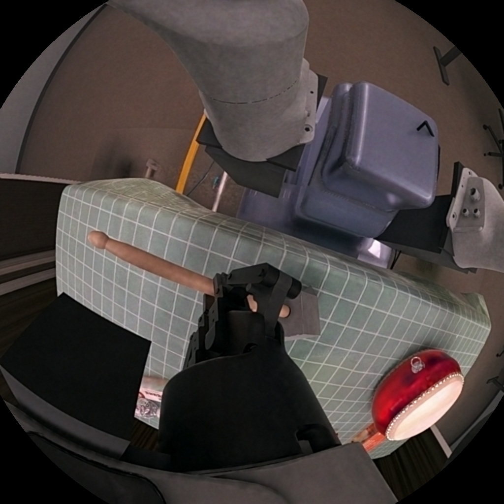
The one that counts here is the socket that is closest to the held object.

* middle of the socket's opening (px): [286, 311]
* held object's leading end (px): [285, 311]
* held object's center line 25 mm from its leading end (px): [272, 307]
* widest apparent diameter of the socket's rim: 13 px
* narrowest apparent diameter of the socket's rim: 9 px
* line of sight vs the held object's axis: 43°
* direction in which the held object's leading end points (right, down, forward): [0.76, 0.39, 0.52]
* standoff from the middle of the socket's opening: 2.1 mm
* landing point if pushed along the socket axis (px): [287, 312]
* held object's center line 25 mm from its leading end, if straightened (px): [271, 308]
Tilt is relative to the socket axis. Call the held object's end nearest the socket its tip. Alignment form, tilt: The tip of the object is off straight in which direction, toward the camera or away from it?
The tip is off straight by 2° away from the camera.
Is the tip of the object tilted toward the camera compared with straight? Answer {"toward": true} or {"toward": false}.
{"toward": false}
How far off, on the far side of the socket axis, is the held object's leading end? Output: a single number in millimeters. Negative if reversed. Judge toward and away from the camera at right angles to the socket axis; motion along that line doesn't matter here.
-1.8
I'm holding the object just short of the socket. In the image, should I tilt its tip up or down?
Up
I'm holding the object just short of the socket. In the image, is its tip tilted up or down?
Down
